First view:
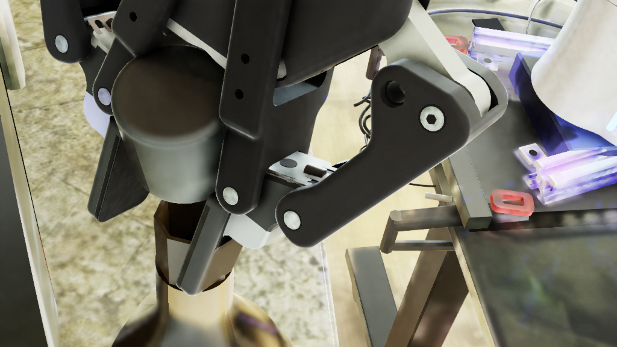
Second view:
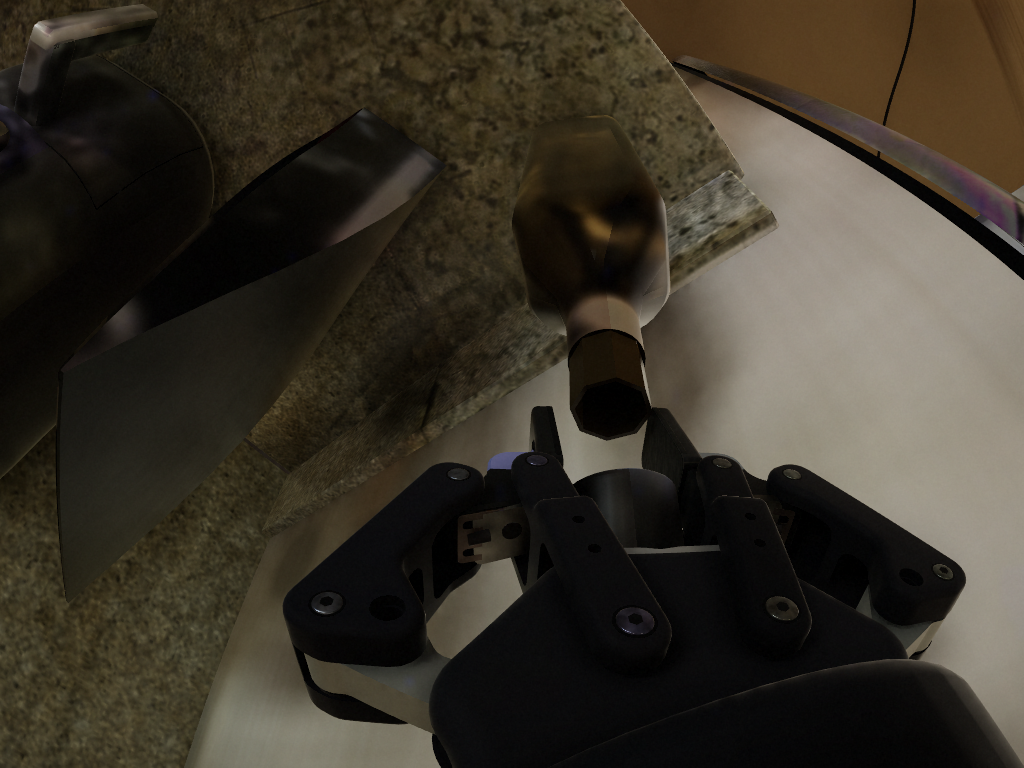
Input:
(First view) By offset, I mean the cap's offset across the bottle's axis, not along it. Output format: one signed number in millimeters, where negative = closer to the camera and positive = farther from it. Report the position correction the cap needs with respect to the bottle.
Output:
3
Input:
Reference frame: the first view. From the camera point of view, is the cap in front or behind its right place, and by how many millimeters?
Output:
In front, 3 mm
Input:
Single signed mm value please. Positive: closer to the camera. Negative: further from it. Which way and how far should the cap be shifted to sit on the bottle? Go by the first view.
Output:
-3
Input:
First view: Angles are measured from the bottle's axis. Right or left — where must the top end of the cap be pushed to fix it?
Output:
It must be pushed to the right.
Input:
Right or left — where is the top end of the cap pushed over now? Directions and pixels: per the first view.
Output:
It is pushed over to the left.
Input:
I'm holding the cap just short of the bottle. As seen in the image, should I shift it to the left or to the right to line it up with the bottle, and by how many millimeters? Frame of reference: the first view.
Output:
To the right, 2 mm
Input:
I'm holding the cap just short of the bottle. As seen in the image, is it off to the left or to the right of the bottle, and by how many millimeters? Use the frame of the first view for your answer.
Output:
To the left, 2 mm
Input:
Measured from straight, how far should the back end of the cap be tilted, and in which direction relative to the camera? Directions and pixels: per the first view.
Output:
12°, away from the camera
